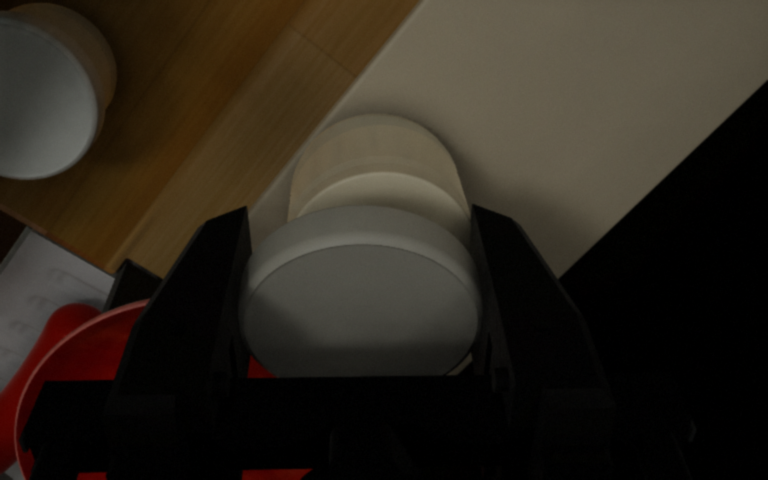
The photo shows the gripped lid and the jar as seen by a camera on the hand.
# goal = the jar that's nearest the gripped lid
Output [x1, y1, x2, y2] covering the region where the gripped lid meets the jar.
[170, 40, 610, 480]
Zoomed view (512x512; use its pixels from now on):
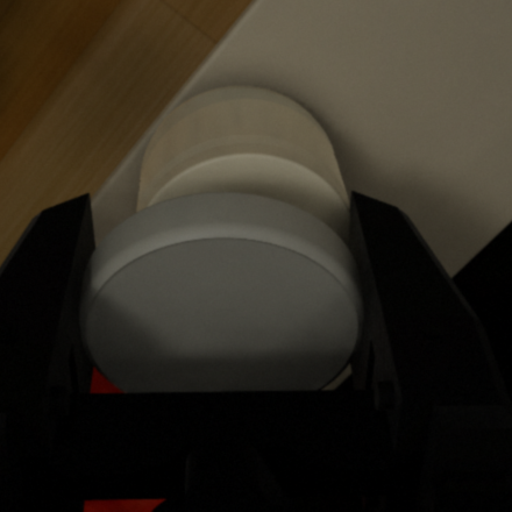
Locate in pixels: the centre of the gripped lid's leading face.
(222, 295)
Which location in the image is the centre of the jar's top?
(246, 258)
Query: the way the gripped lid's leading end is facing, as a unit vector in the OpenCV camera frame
[-0.03, -0.68, 0.73]
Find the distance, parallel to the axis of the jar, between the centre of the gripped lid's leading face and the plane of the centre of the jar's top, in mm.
10.9 mm
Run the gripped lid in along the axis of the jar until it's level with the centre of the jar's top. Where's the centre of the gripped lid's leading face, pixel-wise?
(220, 261)
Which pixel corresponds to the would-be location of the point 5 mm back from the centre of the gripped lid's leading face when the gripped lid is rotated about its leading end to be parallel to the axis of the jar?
(222, 312)
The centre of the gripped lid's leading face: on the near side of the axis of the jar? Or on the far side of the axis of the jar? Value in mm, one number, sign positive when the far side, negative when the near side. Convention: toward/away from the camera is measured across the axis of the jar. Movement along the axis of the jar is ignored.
+0.3
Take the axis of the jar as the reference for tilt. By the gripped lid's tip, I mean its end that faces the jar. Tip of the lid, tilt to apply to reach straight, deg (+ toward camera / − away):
-15°
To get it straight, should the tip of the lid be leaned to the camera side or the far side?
Lean it 15° to the far side.
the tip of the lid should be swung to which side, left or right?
left
